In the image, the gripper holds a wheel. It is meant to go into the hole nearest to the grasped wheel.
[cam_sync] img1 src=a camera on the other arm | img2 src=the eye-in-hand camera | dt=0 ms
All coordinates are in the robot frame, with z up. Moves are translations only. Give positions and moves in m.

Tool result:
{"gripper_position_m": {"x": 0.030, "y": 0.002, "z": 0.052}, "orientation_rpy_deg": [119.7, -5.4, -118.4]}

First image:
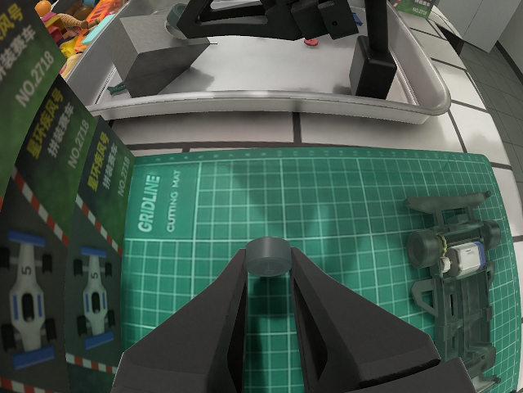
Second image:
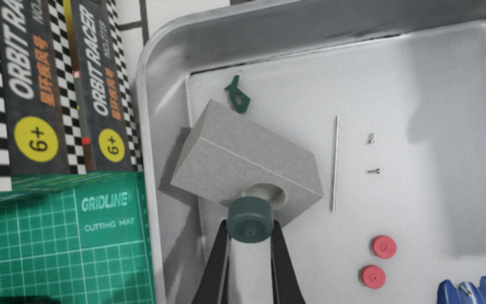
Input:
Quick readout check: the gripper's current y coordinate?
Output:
0.002
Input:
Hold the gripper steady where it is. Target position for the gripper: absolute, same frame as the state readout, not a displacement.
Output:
{"x": 0.030, "y": 0.002, "z": 0.052}
